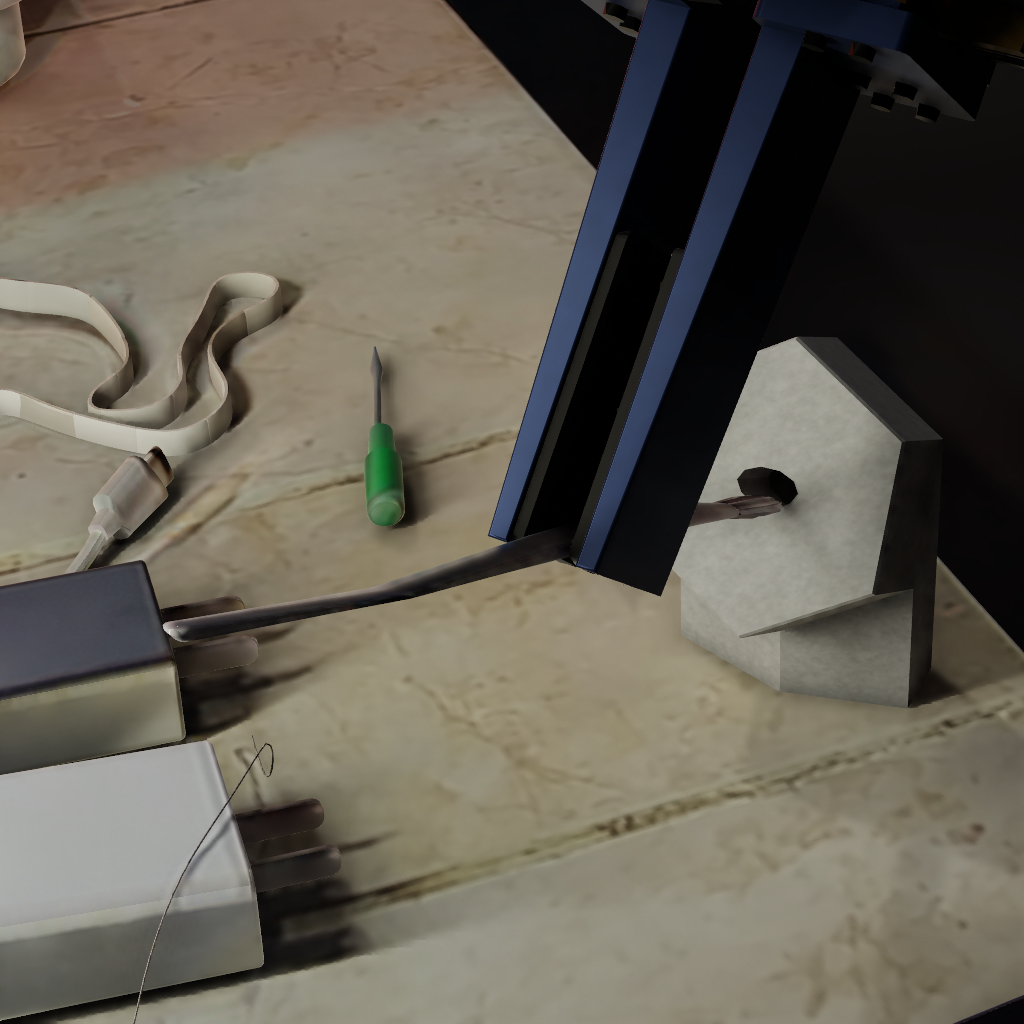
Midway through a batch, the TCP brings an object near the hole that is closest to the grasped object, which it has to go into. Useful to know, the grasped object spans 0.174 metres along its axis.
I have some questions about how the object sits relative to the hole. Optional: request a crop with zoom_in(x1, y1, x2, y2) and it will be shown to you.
zoom_in(700, 410, 850, 560)
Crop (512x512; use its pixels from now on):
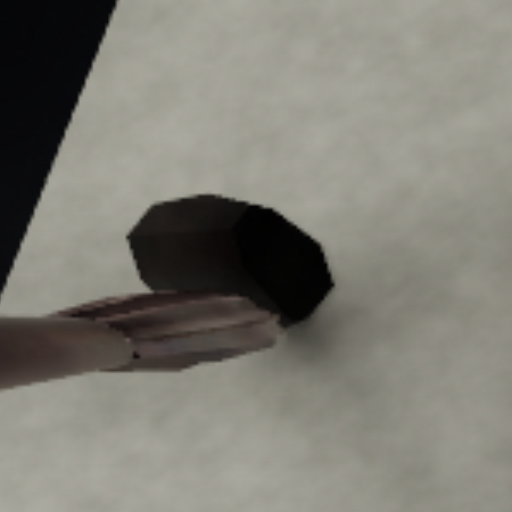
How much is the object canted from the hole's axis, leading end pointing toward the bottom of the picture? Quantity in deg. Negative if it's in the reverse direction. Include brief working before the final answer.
Leading end at [238, 316]
20 mm back along its center line: [64, 354]
If it were straight, that would be at [70, 331]
The difference has a component of 22.3 px toward the bottom of the picture
At about 20.02 px/mm, that's 22.3 / 20.02 = 1.1 mm
Its back end leans asin(1.1 / 20) = 3° that way, so its leading end points toward the top of the picture
So: -3
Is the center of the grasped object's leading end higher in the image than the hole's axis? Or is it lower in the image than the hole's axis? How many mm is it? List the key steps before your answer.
Leading end at [238, 316], hole at [228, 268]
Gap along the axis ≈ 1.0 mm
Pushed straight in, it lands at [246, 315]
Its miss has a component of 48.0 px toward the bottom of the picture
Scale that way ≈ 19.33 px/mm
Offset = 48.0 / 19.33 = 2.5 mm
So: 2.5 mm lower
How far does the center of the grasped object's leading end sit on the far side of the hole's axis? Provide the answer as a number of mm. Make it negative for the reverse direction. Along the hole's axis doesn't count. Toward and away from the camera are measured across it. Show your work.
Leading end at [238, 316], hole at [228, 268]
Gap along the axis ≈ 1.0 mm
Pushed straight in, it lands at [246, 315]
Its miss has a component of 13.6 px nearer to the camera
Scale that way ≈ 17.62 px/mm
Offset = 13.6 / 17.62 = 0.8 mm
So: -0.8
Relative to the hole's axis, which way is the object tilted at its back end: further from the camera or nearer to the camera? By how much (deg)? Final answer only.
1° further
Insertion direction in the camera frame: [0.49, -0.04, 0.87]
